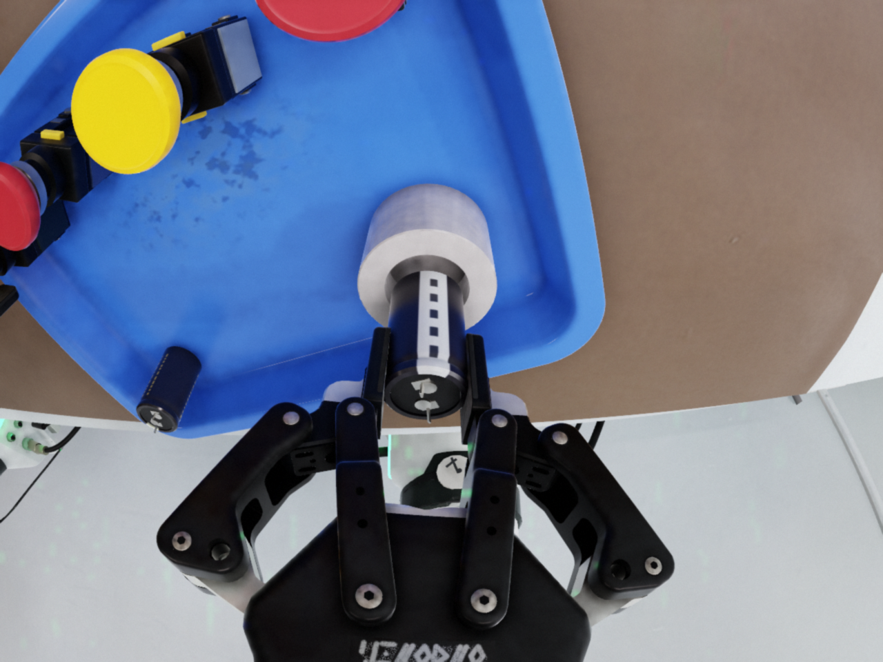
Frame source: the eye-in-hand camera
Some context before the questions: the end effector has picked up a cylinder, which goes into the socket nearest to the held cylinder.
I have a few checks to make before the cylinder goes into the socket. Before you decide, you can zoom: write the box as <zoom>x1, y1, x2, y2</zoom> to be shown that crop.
<zoom>310, 170, 590, 450</zoom>
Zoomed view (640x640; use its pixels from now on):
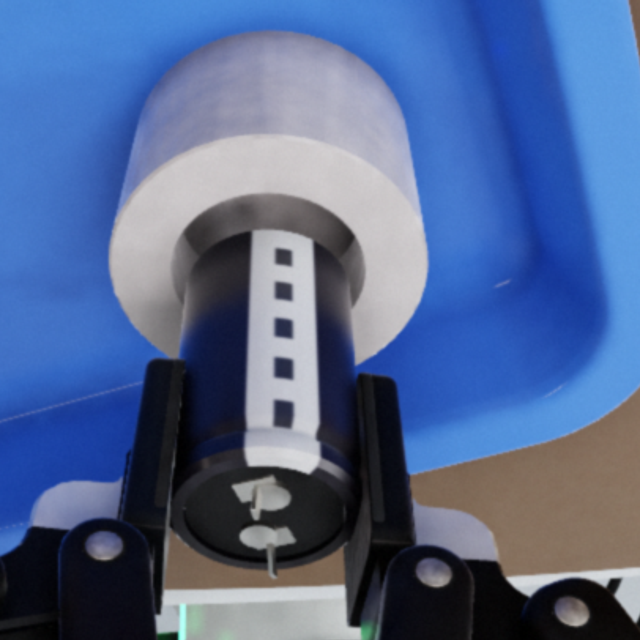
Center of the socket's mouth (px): [267, 273]
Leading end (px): [267, 291]
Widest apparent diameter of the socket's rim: 195 px
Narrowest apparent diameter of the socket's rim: 152 px
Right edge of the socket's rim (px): [365, 276]
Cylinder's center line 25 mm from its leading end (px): [266, 388]
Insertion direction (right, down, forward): [-0.01, -0.69, 0.72]
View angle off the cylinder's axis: 41°
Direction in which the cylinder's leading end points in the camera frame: [-0.01, -0.70, 0.71]
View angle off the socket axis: 39°
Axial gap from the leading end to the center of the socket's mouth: 0.6 mm
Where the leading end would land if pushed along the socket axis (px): [268, 289]
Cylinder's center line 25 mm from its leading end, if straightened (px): [265, 387]
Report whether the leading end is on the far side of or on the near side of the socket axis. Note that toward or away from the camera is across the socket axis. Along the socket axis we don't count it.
Far side
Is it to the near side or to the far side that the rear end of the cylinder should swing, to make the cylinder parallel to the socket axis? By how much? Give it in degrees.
1° to the near side
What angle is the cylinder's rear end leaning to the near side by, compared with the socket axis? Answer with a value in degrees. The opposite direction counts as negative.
-1
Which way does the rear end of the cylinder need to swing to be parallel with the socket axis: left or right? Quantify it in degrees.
0°
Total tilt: 1°
